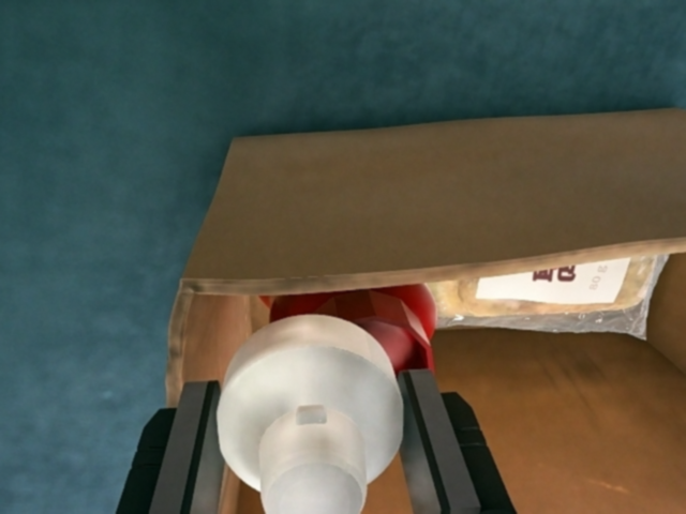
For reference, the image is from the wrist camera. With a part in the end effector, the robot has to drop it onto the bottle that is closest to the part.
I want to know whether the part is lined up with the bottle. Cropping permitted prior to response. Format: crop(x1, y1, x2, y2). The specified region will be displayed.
crop(80, 104, 490, 514)
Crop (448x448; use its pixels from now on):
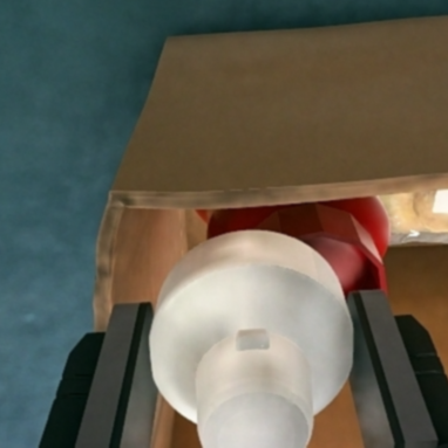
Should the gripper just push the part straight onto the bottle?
No. Tilt the part's back end 5.8° away from the viewer, pivoting on its leading end. Move the part 14.7 mm to the right and 3.2 mm away from the viewer. Then push it straight on.
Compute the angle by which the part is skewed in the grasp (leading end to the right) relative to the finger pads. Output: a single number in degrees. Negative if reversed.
0.2
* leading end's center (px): (251, 313)
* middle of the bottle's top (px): (314, 296)
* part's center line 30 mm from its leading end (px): (255, 410)
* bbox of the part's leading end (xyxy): [157, 228, 343, 388]
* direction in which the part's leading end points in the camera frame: [-0.08, -0.34, 0.94]
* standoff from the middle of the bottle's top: 6.2 mm
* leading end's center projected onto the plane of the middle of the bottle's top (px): (250, 295)
